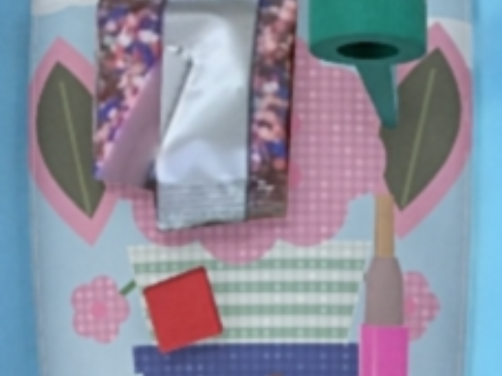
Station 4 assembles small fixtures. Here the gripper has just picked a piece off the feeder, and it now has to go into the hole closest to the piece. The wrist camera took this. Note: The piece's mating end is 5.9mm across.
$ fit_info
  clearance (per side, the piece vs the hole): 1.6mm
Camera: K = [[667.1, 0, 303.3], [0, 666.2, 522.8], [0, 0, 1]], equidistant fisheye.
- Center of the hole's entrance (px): (367, 51)
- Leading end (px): (384, 195)
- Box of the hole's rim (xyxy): [335, 41, 399, 59]
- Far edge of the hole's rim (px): (368, 59)
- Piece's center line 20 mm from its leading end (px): (384, 331)
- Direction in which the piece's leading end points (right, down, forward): [-0.01, -0.93, -0.37]
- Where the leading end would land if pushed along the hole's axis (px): (383, 46)

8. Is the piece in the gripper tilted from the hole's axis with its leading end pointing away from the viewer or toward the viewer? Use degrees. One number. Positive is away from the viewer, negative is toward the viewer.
1

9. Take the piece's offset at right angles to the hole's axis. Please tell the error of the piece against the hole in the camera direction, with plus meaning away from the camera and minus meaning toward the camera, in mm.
-3 mm

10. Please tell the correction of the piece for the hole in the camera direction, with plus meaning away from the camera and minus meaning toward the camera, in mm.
+3 mm

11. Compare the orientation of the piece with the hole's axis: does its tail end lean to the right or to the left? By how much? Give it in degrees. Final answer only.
Right, 1°
